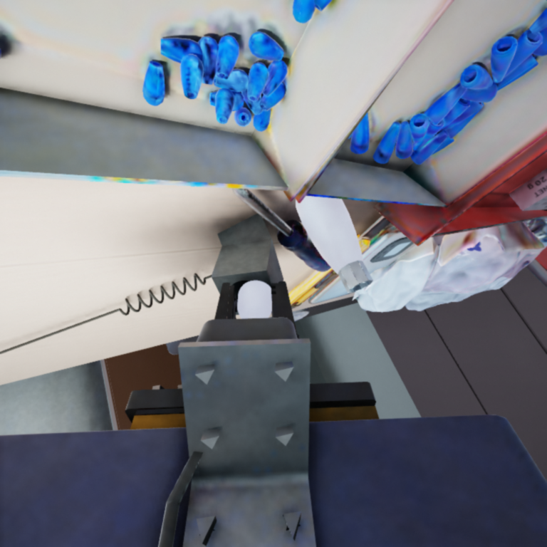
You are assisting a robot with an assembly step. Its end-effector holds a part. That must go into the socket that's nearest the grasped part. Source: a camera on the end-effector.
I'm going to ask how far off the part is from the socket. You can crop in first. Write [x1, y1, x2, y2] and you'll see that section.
[230, 230, 330, 330]
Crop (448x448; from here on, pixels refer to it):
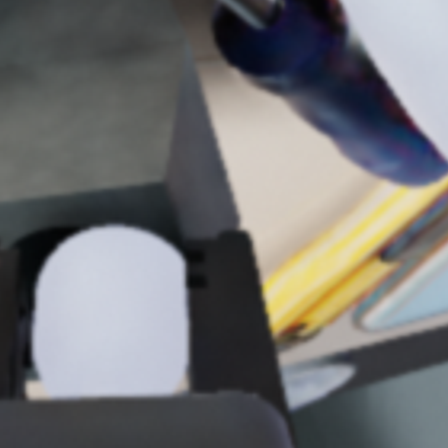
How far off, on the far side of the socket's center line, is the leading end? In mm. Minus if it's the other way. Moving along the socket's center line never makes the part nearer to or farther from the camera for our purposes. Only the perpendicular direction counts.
-3
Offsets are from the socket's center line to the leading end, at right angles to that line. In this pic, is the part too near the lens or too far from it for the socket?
Too near
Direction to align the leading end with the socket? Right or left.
Left
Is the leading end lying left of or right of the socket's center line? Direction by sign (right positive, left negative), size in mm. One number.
+5
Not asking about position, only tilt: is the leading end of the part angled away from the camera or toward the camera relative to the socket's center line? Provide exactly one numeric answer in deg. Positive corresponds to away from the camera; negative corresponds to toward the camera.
+9
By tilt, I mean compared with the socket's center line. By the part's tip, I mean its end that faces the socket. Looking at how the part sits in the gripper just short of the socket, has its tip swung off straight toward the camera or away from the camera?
Its tip has swung 9° away from the camera.
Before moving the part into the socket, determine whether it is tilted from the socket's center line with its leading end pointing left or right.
Left
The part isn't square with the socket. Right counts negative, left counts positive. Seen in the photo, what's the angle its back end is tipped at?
-3°
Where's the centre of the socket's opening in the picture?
x=77, y=285
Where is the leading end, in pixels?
x=117, y=289
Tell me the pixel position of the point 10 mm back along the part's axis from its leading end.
x=111, y=344
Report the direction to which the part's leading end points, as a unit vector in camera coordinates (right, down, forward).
[0.01, -0.55, 0.84]
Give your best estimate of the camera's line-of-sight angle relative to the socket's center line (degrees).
46
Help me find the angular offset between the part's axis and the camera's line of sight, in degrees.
37
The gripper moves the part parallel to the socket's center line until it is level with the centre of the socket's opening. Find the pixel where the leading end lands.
x=120, y=273
